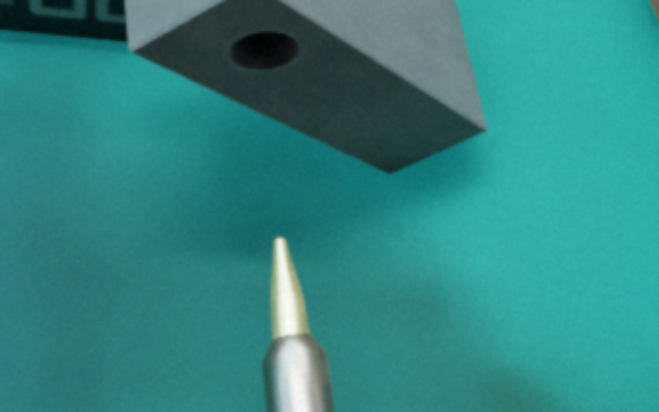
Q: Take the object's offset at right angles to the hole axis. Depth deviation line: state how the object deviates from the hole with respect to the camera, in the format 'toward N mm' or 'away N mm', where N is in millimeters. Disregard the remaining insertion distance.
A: away 2.1 mm

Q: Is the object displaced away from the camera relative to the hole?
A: Yes

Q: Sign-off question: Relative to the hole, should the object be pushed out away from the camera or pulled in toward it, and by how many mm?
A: In toward the camera, 2.1 mm

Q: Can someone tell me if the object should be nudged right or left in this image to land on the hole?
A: It should be nudged right.

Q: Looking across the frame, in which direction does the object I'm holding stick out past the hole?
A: To the left.
